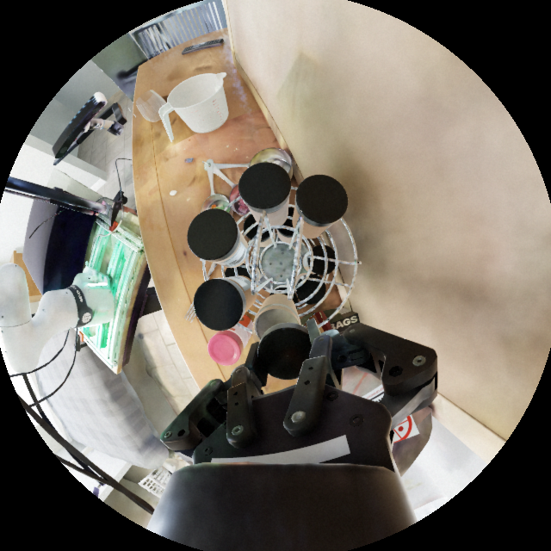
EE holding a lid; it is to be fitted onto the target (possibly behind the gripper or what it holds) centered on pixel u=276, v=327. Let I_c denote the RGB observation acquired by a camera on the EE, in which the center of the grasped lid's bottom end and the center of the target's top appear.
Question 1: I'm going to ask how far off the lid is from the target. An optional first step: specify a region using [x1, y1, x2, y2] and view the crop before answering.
[220, 280, 350, 410]
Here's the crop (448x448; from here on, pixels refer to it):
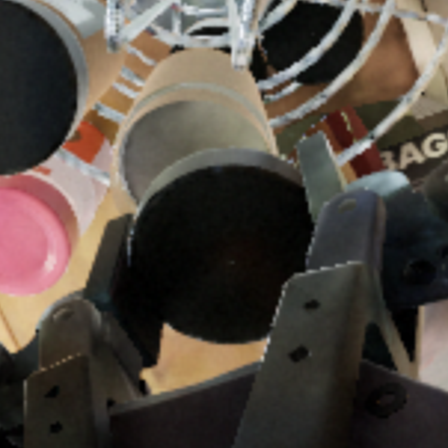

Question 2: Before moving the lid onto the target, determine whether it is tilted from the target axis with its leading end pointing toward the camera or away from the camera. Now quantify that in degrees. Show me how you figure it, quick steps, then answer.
Leading end at (231,237)
10 mm back along its center line: (231,257)
If it were straight, that would be at (232,255)
The difference has a component of 2.0 px away from the camera
At about 4.11 px/mm, that's 2.0 / 4.11 = 0.5 mm
Its rear end leans asin(0.5 / 10) = 3° that way, so its leading end points toward the camera
So: Toward, 3°

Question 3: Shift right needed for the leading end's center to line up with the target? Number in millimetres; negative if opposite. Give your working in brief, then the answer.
Leading end at (231,237), target at (194,165)
Gap along the axis ≈ 22.4 mm
Pushed straight on, it lands at (230,204)
Its miss has a component of 36.8 px right
Scale that way ≈ 3.87 px/mm
Offset = 36.8 / 3.87 = 9.5 mm
So: -9.5

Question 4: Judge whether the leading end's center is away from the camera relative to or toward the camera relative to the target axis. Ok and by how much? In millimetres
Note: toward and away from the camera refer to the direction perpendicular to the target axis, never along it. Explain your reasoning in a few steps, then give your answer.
Leading end at (231,237), target at (194,165)
Gap along the axis ≈ 22.4 mm
Pushed straight on, it lands at (230,204)
Its miss has a component of 37.8 px away from the camera
Scale that way ≈ 3.61 px/mm
Offset = 37.8 / 3.61 = 10.5 mm
So: Away, 10.5 mm
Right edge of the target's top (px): (267,166)
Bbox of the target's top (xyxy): [123, 95, 266, 231]
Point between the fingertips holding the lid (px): (229,208)
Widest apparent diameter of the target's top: 145 px
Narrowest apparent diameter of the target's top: 135 px
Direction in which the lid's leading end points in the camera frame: [0.06, -0.08, 0.99]
